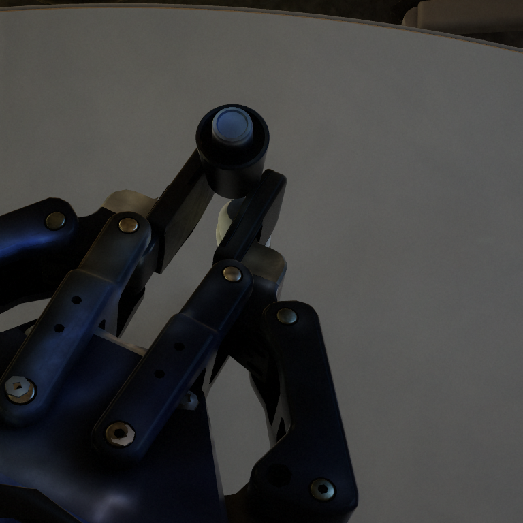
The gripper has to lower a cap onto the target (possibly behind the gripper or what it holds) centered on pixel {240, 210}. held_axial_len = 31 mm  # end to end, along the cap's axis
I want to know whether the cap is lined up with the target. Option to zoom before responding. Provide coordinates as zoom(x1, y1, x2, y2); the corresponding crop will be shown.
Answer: zoom(140, 80, 300, 240)
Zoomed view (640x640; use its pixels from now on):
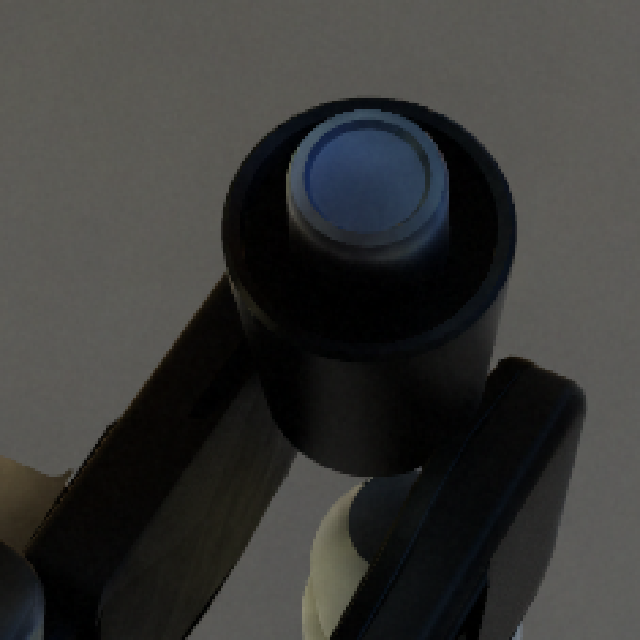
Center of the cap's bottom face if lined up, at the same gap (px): (396, 454)
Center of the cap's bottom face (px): (374, 379)
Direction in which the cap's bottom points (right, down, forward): [-0.01, 0.34, 0.94]
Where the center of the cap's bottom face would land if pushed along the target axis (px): (381, 450)
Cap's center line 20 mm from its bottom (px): (370, 251)

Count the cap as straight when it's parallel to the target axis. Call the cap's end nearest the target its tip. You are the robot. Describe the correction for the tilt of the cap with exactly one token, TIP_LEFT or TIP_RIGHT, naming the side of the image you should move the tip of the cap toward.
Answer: TIP_RIGHT

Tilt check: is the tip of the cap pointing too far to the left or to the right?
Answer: left

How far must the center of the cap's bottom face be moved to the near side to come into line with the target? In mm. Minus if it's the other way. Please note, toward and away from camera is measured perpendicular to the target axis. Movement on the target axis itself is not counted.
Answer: 6

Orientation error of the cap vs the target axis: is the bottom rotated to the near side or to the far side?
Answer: Near side

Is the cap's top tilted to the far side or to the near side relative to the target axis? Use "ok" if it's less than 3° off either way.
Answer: Far side
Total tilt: 4.8°
